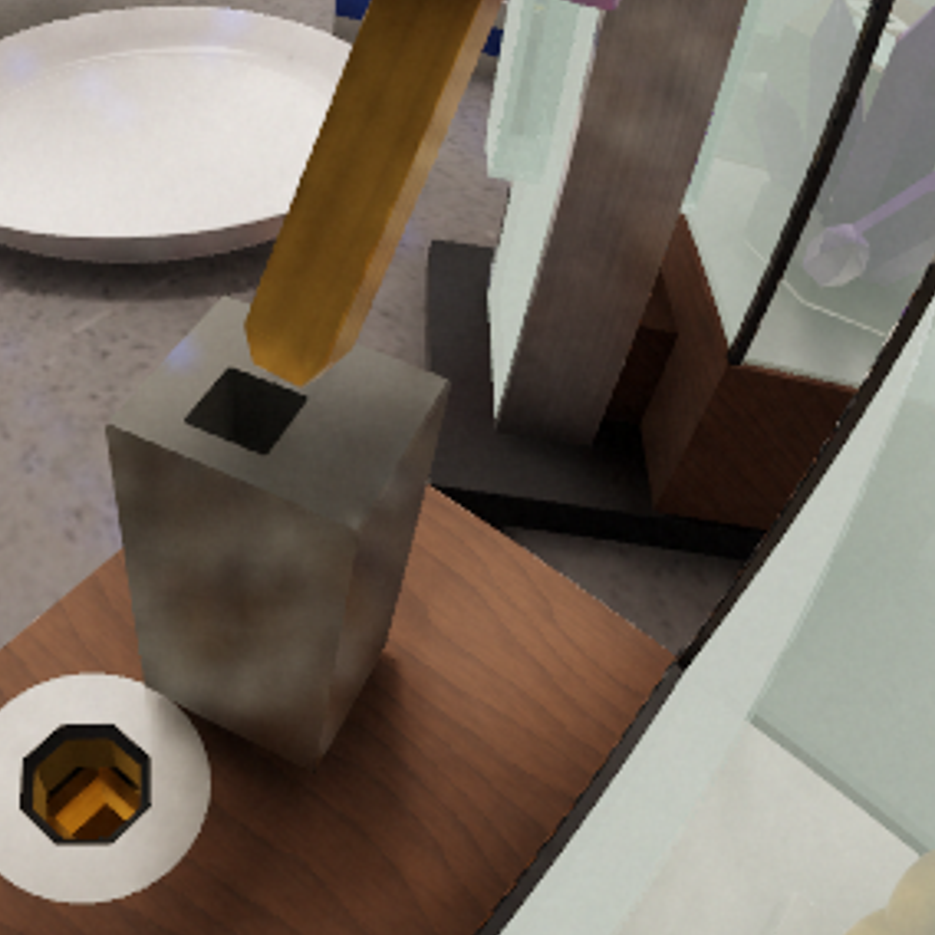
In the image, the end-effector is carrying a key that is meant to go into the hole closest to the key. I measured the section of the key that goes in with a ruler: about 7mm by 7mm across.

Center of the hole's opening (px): [246, 409]
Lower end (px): [285, 370]
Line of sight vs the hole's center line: 45 deg
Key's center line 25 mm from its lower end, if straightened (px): [300, 77]
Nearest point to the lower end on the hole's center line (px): [247, 339]
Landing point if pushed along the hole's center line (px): [281, 440]
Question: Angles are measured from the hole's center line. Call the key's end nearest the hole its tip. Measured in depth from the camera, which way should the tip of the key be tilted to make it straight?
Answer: Away from the camera
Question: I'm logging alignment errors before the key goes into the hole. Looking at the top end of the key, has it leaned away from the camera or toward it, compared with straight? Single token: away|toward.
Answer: away
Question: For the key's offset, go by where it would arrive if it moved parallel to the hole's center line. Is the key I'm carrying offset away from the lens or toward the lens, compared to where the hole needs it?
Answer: It's offset toward the lens.
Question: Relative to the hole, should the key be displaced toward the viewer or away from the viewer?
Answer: Away from the viewer
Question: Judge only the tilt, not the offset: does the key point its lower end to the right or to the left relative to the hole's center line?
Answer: Left
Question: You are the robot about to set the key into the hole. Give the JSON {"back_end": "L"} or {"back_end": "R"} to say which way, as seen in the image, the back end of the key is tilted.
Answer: {"back_end": "R"}
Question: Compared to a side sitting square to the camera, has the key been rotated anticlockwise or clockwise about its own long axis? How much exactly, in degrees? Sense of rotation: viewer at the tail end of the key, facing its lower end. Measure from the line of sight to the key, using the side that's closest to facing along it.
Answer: Clockwise, 14 deg
